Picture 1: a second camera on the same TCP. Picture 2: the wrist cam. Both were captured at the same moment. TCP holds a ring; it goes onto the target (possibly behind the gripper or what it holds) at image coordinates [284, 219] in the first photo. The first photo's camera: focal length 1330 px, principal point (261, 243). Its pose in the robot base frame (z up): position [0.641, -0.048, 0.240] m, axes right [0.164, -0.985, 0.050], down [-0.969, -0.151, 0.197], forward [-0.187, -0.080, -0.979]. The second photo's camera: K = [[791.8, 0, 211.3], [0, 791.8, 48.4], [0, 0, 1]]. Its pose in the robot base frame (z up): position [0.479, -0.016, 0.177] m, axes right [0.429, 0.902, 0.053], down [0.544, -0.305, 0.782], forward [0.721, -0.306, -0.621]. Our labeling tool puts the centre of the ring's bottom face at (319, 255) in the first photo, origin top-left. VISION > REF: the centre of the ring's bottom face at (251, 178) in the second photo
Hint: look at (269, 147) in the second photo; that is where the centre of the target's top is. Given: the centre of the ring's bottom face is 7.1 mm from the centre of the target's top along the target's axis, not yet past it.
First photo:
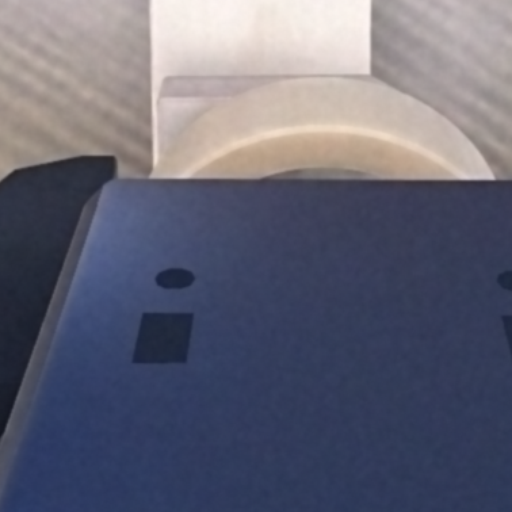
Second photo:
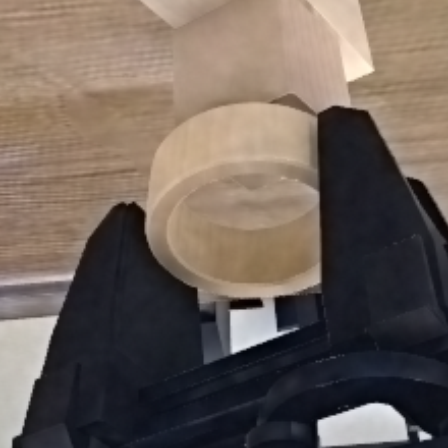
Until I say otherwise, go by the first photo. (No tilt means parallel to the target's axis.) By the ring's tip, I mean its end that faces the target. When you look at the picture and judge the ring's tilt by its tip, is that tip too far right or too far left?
The tip is too far right.

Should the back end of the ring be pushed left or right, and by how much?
Right, 5°

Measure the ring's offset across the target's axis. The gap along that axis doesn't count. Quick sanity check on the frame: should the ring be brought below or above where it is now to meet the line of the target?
Above

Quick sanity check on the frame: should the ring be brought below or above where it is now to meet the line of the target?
Above

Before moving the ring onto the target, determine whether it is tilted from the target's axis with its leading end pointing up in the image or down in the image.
Up

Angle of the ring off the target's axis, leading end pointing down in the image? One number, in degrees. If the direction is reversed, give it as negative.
-14

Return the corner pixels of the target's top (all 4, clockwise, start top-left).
(154, 94), (412, 91), (408, 339), (160, 345)

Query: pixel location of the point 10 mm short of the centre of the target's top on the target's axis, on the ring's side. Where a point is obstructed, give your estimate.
(290, 236)

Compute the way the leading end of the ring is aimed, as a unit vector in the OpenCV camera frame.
[0.03, -0.42, 0.91]

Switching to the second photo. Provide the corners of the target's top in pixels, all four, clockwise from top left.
(172, 143), (293, 91), (362, 151), (249, 194)

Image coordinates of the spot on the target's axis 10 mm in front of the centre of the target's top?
(274, 190)

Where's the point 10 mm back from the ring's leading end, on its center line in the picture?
(252, 216)

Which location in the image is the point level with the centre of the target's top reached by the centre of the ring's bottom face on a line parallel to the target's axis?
(248, 148)

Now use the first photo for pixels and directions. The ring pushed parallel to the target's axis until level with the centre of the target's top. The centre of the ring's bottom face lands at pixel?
(313, 243)

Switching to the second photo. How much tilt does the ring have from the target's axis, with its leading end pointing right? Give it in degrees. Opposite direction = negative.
2

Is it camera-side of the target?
Yes.

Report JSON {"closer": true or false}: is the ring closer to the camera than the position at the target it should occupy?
{"closer": true}

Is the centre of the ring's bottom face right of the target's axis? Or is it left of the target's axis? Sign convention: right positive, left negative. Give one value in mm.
-4.3

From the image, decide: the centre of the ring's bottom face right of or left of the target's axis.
Left

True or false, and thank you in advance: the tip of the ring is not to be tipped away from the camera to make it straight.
True

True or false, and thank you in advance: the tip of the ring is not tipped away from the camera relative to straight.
False
